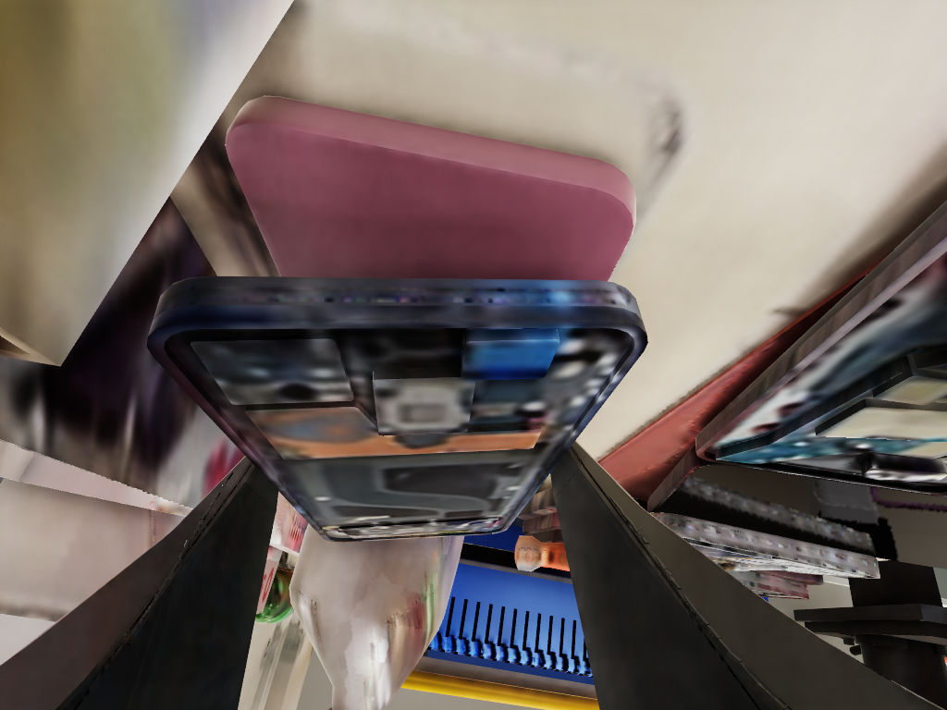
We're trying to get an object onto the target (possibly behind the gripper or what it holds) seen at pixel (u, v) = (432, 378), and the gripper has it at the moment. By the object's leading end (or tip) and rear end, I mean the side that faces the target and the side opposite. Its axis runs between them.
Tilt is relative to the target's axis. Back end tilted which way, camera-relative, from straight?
Toward the camera.
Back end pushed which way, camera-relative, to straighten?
Away from the camera.
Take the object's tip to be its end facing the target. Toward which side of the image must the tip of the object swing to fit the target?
Right
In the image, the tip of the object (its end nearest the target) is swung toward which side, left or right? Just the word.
left
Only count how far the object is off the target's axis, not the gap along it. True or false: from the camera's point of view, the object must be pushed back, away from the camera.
False
